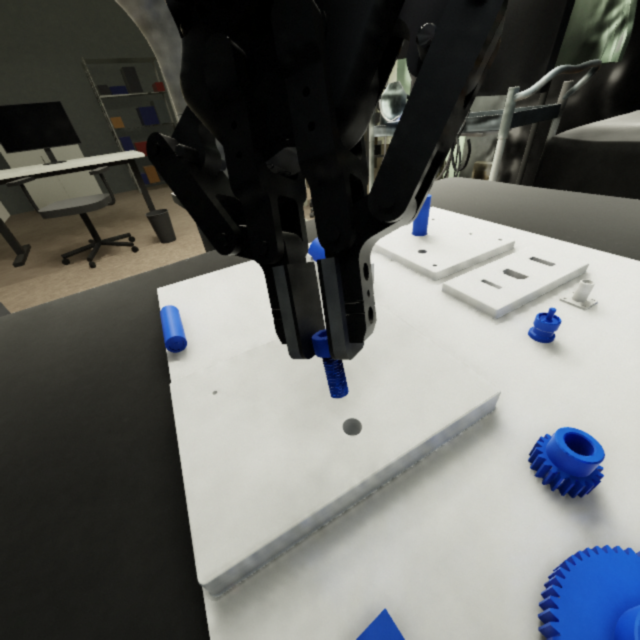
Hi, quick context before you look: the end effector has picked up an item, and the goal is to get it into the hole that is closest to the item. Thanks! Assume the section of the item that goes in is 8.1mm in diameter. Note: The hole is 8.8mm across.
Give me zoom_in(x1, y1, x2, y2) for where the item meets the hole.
zoom_in(280, 340, 400, 460)
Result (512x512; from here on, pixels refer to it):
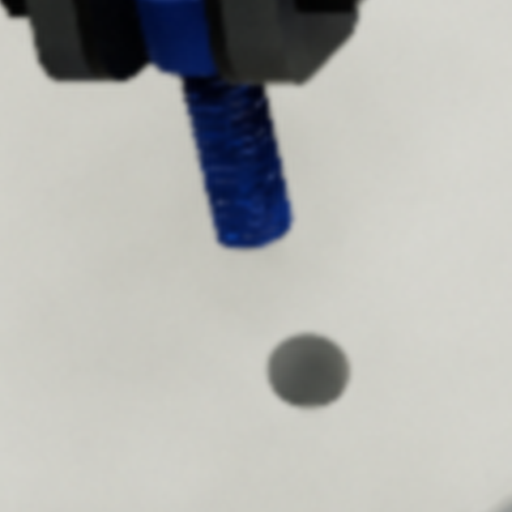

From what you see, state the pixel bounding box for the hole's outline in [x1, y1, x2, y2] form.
[267, 334, 349, 407]

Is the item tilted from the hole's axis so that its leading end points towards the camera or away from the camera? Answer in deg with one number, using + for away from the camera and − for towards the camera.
-20

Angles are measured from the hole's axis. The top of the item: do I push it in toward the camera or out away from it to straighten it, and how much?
In toward the camera, 20 degrees

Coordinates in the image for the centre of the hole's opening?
(308, 369)

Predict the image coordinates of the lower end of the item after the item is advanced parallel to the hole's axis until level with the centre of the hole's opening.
(266, 358)

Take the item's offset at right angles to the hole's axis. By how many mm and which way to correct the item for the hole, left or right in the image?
4.6 mm right

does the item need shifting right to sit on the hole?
yes

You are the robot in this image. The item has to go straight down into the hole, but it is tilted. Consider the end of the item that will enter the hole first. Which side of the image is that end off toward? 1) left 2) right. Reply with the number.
2

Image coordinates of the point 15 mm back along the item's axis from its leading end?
(225, 95)

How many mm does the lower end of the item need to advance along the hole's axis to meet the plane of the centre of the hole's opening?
22.2 mm

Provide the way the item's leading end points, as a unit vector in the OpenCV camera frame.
[0.21, 0.94, 0.28]

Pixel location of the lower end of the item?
(255, 229)
